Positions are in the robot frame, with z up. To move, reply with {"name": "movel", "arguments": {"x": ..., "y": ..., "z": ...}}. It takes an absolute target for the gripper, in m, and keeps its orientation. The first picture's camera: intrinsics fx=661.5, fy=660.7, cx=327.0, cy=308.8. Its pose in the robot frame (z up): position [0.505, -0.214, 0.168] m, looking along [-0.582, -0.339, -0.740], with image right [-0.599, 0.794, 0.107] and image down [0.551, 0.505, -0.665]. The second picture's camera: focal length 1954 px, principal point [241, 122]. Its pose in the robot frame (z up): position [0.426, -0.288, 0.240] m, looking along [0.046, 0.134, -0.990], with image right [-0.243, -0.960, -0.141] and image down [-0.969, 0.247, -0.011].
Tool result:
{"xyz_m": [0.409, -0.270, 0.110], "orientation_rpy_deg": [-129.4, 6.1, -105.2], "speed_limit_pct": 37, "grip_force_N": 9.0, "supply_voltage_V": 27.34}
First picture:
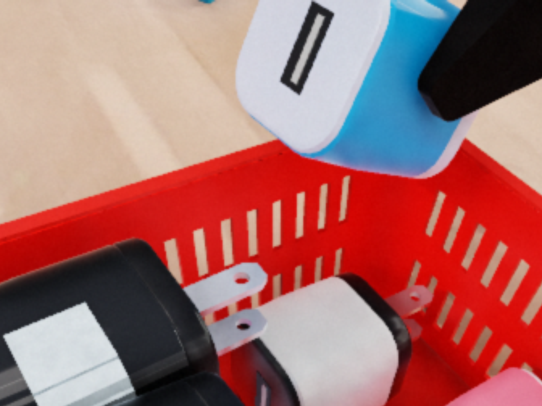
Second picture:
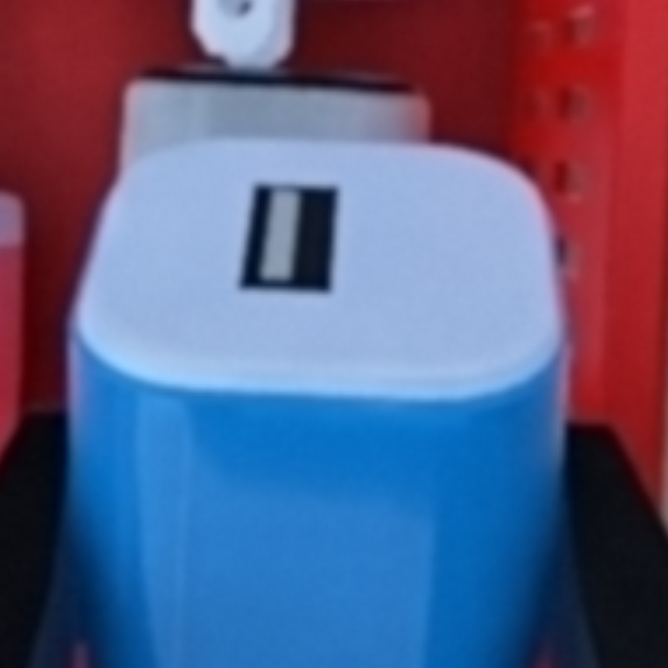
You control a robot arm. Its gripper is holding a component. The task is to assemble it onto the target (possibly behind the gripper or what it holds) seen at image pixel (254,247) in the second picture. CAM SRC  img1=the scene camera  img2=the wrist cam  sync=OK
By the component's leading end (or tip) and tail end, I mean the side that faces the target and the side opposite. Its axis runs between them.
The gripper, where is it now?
[0.409, -0.270, 0.110]

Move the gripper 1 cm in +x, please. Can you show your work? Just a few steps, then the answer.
Now at [0.409, -0.270, 0.110]
Move by [0.010, 0.000, 0.000]
x: 0.409 + 0.010 = 0.419
y: -0.270 + 0.000 = -0.270
z: 0.110 + 0.000 = 0.110
Answer: {"name": "movel", "arguments": {"x": 0.419, "y": -0.270, "z": 0.110}}

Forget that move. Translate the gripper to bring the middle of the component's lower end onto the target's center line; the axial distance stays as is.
{"name": "movel", "arguments": {"x": 0.416, "y": -0.261, "z": 0.110}}
